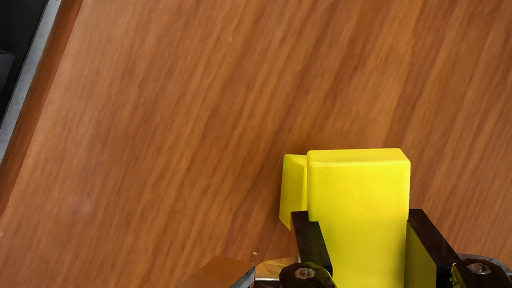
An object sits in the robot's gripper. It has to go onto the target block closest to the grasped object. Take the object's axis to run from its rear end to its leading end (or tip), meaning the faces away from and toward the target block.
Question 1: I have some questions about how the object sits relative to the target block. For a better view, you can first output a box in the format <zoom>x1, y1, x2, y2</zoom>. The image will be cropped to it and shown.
<zoom>200, 28, 460, 288</zoom>
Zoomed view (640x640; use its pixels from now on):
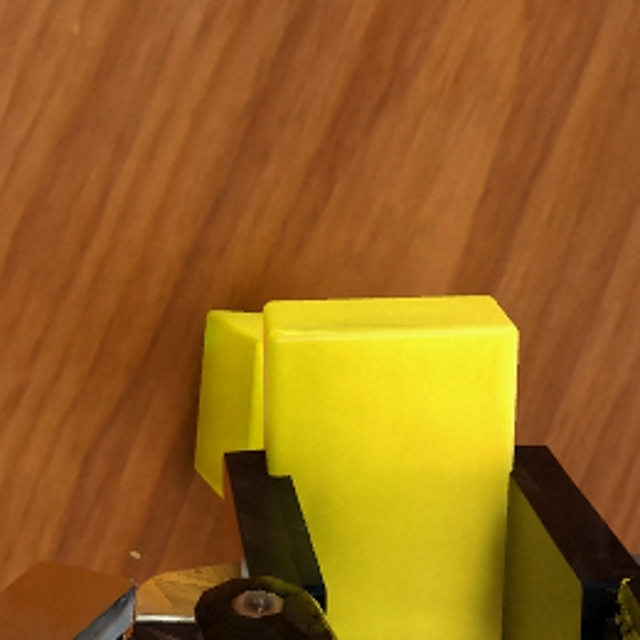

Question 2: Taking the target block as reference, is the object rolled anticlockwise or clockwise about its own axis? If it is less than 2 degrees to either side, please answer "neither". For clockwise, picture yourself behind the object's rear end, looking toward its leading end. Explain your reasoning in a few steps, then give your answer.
Across its leading end, its midline runs from [262, 524] to [485, 518]
Matched to the target block, that would run from [263, 510] to [483, 532]
So it's rolled about 8° anticlockwise
Final answer: Anticlockwise

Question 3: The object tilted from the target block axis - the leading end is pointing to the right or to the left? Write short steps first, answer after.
Leading end at [374, 521]
10 mm back along its center line: [388, 555]
If it were straight, that would be at [405, 546]
The difference has a component of 15.7 px to the left
At about 7.68 px/mm, that's 15.7 / 7.68 = 2.0 mm
Its rear end leans asin(2.0 / 10) = 12° that way, so its leading end points to the right
Final answer: Right

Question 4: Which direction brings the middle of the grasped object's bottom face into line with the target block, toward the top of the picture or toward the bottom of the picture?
Up

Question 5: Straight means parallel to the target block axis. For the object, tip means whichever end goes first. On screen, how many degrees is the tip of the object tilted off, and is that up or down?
6°, up

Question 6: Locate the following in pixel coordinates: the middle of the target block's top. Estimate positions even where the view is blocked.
[336, 436]

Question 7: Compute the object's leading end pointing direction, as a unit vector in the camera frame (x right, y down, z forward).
[-0.01, -0.24, 0.97]

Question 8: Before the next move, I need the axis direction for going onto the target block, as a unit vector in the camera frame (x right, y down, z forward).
[-0.21, -0.14, 0.97]

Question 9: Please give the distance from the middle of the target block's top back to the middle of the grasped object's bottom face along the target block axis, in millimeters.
35.7 mm

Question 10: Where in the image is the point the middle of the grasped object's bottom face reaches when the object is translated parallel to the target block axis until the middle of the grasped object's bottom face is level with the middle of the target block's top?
[286, 450]
